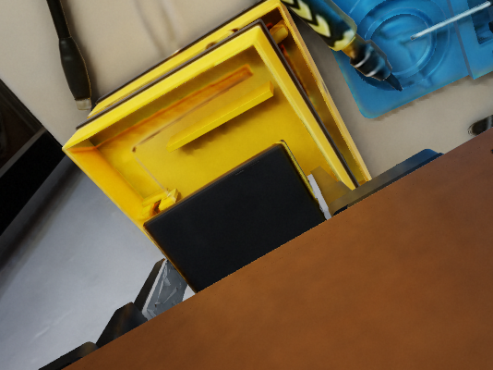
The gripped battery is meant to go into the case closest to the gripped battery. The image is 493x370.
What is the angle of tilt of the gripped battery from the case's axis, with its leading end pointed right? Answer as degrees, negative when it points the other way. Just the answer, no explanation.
-7

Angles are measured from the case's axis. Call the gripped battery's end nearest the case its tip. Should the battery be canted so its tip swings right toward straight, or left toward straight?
Right

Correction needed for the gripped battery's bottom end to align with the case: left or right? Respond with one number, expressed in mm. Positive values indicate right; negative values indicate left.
-6.6

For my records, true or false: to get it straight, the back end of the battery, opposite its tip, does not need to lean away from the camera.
False

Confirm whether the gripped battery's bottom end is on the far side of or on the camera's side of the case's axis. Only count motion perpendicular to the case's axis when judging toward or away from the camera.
far side

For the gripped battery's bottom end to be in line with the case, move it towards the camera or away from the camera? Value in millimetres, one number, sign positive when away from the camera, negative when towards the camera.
-3.7

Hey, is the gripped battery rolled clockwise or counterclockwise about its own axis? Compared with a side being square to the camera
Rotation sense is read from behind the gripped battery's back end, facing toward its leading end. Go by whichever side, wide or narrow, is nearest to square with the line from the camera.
counterclockwise

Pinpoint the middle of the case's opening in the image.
[252, 227]

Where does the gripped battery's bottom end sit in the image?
[265, 260]

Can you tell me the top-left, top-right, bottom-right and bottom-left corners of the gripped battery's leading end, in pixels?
[141, 222], [283, 137], [376, 294], [250, 358]

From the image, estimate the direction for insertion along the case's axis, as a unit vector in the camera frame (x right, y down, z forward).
[0.07, -0.57, 0.82]

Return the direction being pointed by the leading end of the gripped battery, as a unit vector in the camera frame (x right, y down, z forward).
[-0.06, -0.38, 0.92]

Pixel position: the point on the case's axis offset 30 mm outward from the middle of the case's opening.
[248, 276]

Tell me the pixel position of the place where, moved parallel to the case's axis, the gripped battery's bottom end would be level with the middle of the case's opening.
[266, 234]

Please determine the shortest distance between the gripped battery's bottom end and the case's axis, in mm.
7.6 mm
